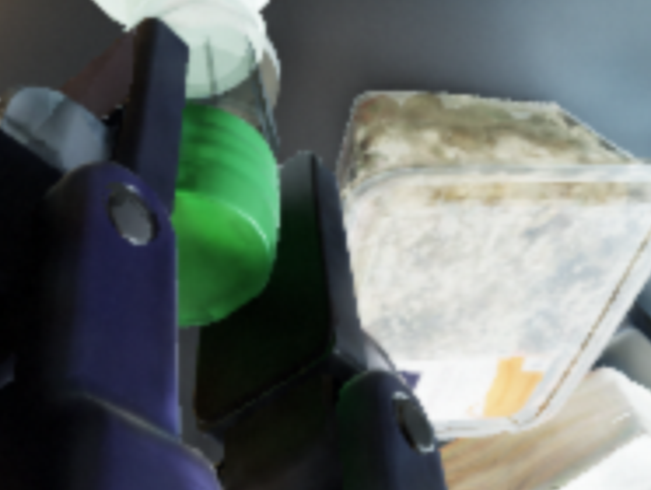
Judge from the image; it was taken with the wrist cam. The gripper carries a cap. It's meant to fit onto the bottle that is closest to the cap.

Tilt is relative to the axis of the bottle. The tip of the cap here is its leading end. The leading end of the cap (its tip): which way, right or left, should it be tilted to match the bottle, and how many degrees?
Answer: Left, 8°
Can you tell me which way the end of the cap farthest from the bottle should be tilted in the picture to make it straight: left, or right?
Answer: Right
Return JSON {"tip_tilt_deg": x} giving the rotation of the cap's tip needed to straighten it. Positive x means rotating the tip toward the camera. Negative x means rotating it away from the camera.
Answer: {"tip_tilt_deg": 4}
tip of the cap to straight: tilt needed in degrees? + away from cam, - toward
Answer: -4°
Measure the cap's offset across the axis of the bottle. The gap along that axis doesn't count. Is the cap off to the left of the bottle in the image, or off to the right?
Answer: It's off to the left.
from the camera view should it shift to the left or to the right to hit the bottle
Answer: to the right
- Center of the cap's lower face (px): (186, 171)
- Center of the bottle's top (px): (209, 150)
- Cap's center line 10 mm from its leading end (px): (179, 221)
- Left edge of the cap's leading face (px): (95, 172)
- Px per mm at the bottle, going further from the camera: 5.1
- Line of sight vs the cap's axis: 41°
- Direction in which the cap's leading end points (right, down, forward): [0.01, -0.56, 0.83]
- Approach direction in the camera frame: [-0.14, -0.61, 0.78]
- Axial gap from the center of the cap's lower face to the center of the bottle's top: 4 mm
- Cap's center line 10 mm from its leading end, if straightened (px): (190, 224)
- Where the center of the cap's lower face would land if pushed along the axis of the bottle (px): (184, 151)
